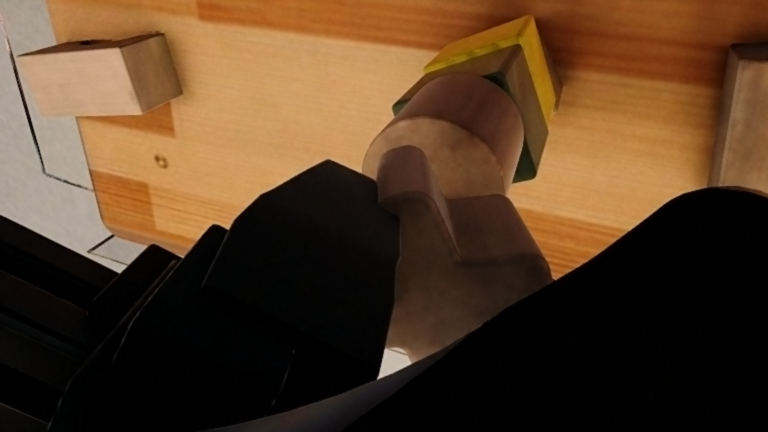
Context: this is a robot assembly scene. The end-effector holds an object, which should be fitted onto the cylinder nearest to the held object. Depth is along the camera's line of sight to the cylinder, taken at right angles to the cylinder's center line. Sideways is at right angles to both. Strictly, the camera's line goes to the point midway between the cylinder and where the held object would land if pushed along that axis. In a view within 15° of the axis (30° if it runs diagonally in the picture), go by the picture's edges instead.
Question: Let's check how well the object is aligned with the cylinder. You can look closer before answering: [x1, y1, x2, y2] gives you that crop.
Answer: [220, 40, 540, 360]
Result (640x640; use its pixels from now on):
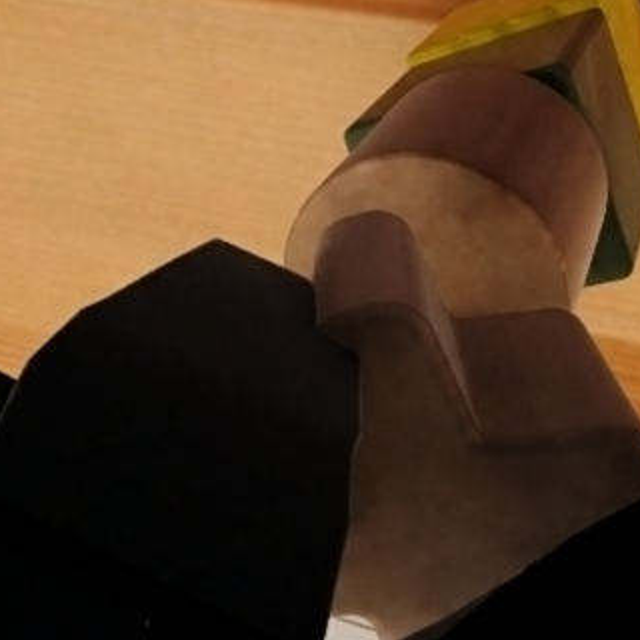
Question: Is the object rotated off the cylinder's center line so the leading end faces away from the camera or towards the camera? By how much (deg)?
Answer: away, 17°
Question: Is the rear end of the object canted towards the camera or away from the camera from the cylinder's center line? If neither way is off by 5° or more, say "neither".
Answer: towards
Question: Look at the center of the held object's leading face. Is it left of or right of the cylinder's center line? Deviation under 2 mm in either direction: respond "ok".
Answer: right
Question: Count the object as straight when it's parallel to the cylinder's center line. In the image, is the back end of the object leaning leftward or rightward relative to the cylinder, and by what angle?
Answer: Rightward, 13°
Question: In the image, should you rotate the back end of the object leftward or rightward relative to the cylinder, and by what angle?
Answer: Leftward, 13°
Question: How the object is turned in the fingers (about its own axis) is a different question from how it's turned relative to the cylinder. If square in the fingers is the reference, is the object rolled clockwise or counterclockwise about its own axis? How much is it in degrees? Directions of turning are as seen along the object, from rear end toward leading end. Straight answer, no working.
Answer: counterclockwise, 1°
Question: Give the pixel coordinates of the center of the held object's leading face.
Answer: [404, 390]
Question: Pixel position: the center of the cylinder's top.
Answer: [419, 298]
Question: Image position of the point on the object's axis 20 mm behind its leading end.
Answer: [418, 504]
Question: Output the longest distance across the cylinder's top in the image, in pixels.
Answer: 300 px
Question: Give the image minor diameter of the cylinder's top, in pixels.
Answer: 259 px
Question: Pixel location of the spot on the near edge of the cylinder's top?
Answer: [490, 175]
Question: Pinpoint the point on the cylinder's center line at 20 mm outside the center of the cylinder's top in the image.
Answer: [352, 407]
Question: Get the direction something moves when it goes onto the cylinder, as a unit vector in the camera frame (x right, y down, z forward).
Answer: [0.34, -0.48, 0.81]
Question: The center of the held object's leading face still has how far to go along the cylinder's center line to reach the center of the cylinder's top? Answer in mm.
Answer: 13.5 mm
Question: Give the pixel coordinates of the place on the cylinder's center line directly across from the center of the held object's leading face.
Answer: [376, 367]
